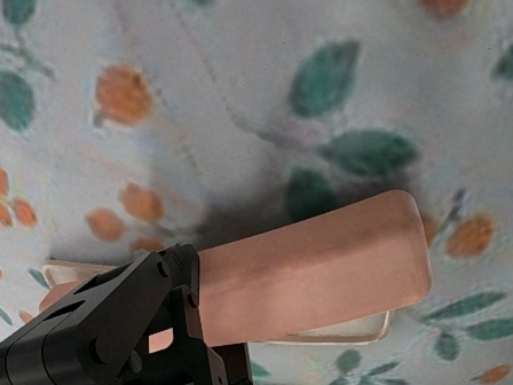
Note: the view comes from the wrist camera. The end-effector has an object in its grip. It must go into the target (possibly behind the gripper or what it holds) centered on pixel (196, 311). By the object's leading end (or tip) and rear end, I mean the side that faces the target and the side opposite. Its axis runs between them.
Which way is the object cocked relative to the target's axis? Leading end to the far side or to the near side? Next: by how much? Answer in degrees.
4.0 deg to the far side
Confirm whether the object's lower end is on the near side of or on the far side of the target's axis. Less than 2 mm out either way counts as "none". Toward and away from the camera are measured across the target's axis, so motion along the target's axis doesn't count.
Near side
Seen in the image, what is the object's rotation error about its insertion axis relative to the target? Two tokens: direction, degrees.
anticlockwise 17.4
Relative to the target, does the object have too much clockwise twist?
No.
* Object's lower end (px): x=204, y=291
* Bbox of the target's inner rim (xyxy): [40, 266, 395, 341]
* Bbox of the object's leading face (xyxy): [46, 182, 429, 337]
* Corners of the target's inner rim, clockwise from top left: x=40, y=266, x=395, y=282, x=382, y=341, x=67, y=314
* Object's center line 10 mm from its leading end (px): x=199, y=305
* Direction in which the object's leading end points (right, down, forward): [0.32, -0.40, 0.86]
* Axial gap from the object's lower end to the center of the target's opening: 0.8 cm
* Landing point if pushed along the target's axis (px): x=209, y=279
